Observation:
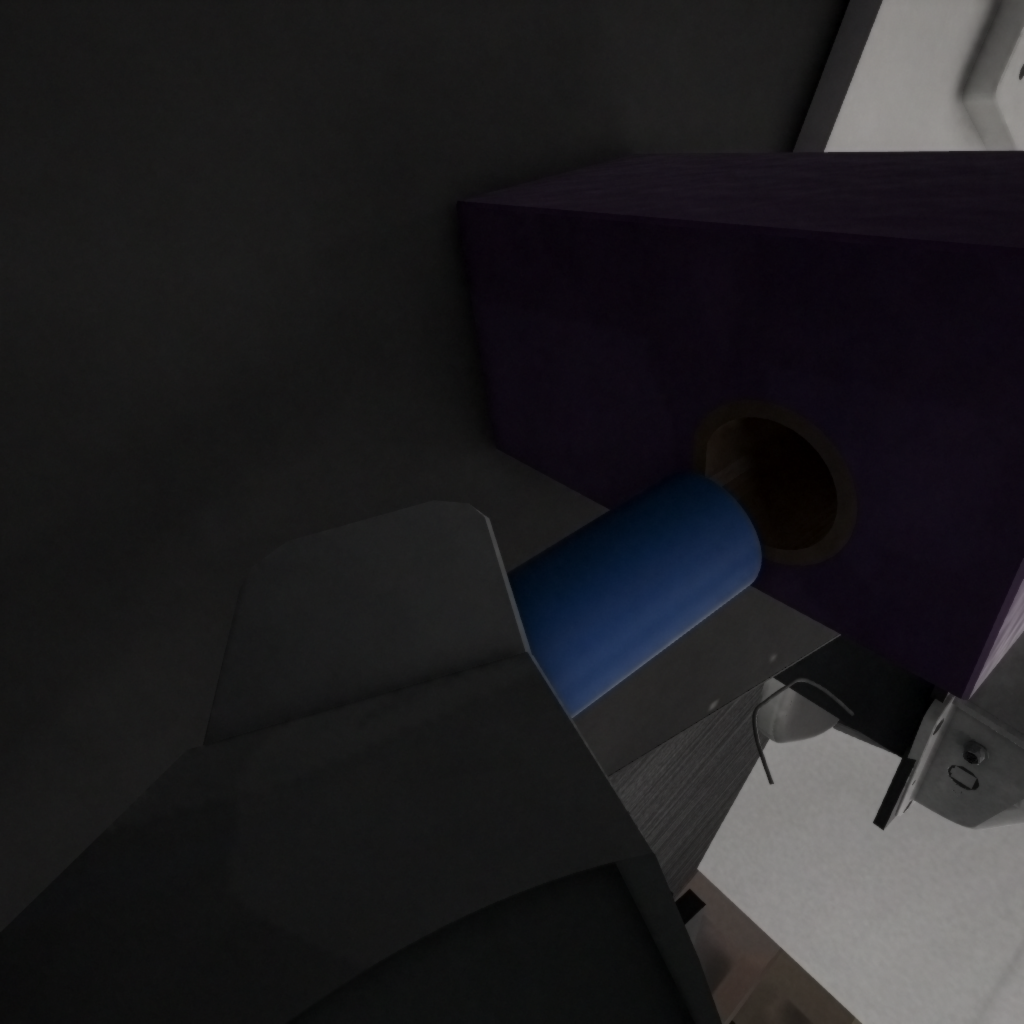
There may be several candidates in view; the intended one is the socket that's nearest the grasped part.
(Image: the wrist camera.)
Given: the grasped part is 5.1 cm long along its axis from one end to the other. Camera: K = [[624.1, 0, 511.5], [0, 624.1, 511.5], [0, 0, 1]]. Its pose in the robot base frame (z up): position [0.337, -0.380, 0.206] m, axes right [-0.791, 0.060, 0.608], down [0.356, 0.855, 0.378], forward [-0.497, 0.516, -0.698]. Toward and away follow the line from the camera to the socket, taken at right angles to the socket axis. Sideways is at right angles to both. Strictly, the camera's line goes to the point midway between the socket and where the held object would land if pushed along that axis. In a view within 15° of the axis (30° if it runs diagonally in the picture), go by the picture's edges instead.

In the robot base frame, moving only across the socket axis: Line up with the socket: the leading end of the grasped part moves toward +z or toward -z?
+z

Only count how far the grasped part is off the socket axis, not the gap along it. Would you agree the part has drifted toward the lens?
No

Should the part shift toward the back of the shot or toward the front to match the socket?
Toward the front

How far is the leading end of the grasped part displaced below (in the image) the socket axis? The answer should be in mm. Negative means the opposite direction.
0

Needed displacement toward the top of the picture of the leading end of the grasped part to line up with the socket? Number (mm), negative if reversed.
0

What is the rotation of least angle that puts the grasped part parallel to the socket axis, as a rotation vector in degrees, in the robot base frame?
[0, -4, -4]

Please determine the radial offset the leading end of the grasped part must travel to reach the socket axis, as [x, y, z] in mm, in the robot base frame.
[0.2, -2.3, 1.4]

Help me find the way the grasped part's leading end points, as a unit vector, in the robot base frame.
[-0.99, -0.16, 0.06]

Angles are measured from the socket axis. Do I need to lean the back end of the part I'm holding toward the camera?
Yes.

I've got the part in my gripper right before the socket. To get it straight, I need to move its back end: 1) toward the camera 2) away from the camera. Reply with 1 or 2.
1

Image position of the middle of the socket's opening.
(764,484)

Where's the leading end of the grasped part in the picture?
(709,527)

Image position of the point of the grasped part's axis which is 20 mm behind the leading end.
(572,619)

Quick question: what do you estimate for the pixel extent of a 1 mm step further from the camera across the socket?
6.6

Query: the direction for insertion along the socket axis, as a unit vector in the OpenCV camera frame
[0.78, -0.44, 0.44]

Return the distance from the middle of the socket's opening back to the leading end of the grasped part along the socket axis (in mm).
8 mm

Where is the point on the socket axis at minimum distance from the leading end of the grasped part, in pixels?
(720,515)

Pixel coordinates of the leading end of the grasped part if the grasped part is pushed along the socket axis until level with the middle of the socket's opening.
(752,496)
